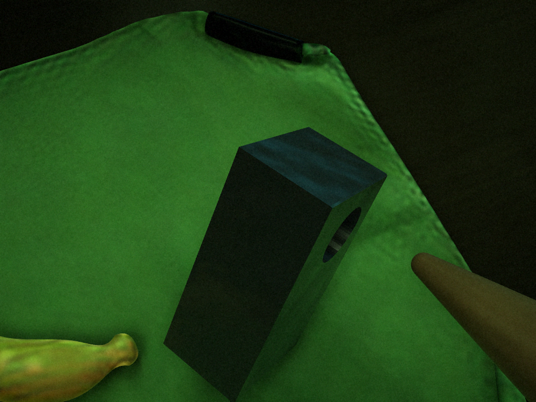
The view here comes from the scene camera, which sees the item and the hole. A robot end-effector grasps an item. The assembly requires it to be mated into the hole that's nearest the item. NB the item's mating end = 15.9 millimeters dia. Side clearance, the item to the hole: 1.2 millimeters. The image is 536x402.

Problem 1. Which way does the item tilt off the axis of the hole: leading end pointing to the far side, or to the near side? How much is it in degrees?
6° to the near side

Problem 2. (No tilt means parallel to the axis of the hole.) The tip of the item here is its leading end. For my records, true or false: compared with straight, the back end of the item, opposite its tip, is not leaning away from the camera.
False

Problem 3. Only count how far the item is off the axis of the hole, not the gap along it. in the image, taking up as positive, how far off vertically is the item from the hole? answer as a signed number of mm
+5.5 mm

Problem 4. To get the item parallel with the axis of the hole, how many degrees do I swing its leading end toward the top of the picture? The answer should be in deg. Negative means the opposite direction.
-3

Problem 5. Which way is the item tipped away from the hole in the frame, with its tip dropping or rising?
rising
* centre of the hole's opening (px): (342, 235)
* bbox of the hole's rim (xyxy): [322, 207, 361, 262]
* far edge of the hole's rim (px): (347, 238)
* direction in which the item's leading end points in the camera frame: [-0.77, -0.59, 0.24]
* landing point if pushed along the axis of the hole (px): (352, 218)
